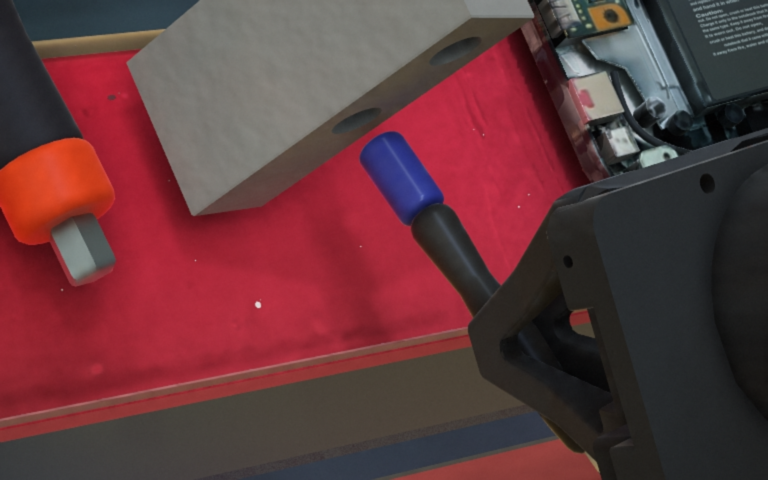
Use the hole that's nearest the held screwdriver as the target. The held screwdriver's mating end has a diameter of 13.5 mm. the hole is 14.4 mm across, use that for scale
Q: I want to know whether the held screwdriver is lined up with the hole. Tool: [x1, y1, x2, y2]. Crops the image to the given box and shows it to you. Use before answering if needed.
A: [240, 60, 470, 290]
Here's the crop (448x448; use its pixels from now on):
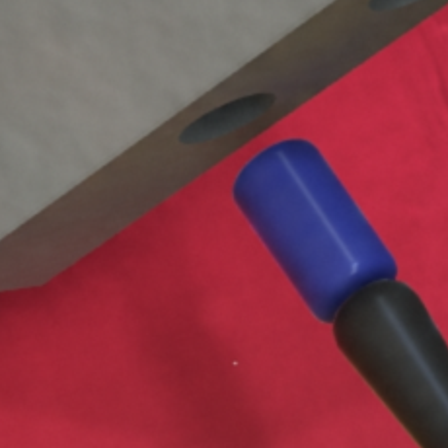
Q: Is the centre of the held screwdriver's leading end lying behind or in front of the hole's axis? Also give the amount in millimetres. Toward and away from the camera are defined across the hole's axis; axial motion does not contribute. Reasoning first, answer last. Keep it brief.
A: Leading end at (268, 166), hole at (227, 118)
Gap along the axis ≈ 7.4 mm
Pushed straight in, it lands at (246, 117)
Its miss has a component of 7.7 px away from the viewer
Scale that way ≈ 1.9 px/mm
Offset = 7.7 / 1.9 = 4.1 mm
So: Behind, 4.1 mm
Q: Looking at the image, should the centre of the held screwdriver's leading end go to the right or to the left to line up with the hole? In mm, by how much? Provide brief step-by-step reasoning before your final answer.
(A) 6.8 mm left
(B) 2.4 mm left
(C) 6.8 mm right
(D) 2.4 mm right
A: Leading end at (268, 166), hole at (227, 118)
Gap along the axis ≈ 7.4 mm
Pushed straight in, it lands at (246, 117)
Its miss has a component of 18.0 px to the right
Scale that way ≈ 7.37 px/mm
Offset = 18.0 / 7.37 = 2.4 mm
So: B
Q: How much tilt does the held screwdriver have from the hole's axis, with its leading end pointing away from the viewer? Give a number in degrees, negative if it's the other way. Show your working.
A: If it were straight, the held screwdriver would be seen about 76° from end-on
It's seen about 65° from end-on
Its rear end leans 76 - 65 = 11° toward the viewer, so its leading end points away from the viewer
So: 11
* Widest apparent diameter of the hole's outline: 106 px
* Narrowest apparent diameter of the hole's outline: 28 px
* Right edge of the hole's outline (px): (275, 96)
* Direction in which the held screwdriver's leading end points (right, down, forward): [-0.53, -0.76, 0.38]
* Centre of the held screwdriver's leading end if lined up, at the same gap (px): (249, 167)
